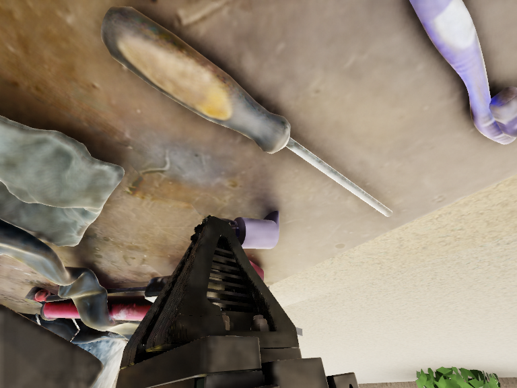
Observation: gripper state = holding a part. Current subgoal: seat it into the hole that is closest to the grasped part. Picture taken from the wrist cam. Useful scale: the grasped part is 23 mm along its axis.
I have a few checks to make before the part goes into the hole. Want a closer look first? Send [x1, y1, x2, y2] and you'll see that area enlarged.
[190, 170, 290, 270]
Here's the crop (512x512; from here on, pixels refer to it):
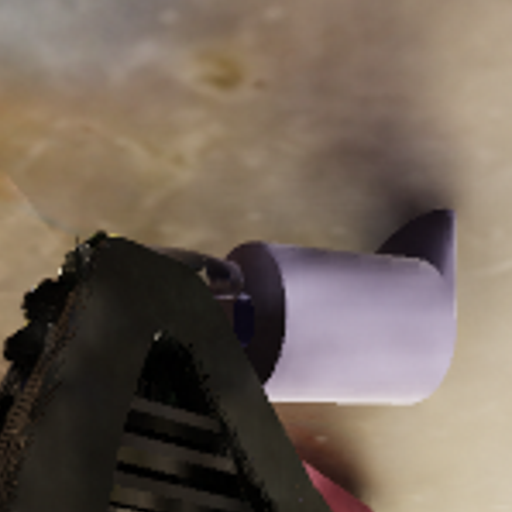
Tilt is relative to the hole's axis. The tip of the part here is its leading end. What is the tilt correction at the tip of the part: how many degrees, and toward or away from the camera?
8° toward the camera
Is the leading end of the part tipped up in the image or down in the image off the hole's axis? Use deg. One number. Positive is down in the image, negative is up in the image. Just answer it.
0
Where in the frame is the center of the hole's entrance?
(243, 319)
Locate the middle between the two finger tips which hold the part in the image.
(134, 261)
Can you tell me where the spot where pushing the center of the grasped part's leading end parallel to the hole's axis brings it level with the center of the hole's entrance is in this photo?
(241, 280)
